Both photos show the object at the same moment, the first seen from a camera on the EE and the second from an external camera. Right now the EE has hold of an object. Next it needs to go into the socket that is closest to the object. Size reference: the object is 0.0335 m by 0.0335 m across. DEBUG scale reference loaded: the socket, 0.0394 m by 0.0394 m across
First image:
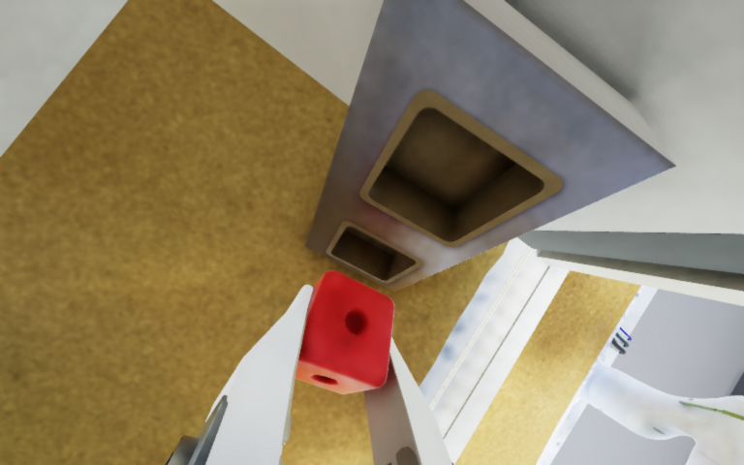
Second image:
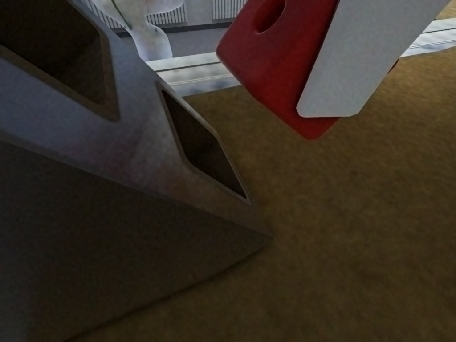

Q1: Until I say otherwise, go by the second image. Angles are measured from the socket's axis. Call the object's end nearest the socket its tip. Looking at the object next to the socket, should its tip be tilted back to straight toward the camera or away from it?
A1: Its tip should be tilted back toward the camera.
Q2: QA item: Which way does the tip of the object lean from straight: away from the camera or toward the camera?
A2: The tip leans 7.2° away from the camera.
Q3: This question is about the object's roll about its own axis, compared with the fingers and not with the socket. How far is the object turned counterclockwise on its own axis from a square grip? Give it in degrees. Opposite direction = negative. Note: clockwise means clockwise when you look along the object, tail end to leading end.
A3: +3.2
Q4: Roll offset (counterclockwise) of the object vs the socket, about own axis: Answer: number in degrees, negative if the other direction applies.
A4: -5.1
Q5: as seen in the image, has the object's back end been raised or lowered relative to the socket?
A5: it's been raised.
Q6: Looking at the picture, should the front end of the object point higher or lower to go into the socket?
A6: higher
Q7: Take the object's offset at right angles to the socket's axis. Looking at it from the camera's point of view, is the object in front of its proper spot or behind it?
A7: front
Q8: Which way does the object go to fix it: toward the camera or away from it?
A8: Away from the camera, 6.8 mm.
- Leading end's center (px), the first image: (348, 296)
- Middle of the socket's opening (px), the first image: (369, 257)
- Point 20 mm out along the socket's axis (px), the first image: (356, 290)
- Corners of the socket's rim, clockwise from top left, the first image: (348, 224), (418, 262), (385, 281), (329, 253)
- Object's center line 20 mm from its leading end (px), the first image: (335, 340)
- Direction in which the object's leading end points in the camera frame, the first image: [0.17, -0.68, 0.71]
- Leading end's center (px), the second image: (261, 99)
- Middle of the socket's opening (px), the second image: (206, 146)
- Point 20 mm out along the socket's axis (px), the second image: (248, 114)
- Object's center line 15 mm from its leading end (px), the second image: (295, 60)
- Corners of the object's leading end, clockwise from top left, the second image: (210, 51), (267, 100), (312, 146), (251, 97)
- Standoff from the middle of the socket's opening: 26.4 mm
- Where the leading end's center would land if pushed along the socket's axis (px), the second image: (200, 146)
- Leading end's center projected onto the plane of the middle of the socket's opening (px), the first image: (366, 250)
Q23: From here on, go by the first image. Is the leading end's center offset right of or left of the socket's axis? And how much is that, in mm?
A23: 2.7 mm left
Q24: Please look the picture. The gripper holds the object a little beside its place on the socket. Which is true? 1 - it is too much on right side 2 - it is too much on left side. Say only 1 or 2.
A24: 2
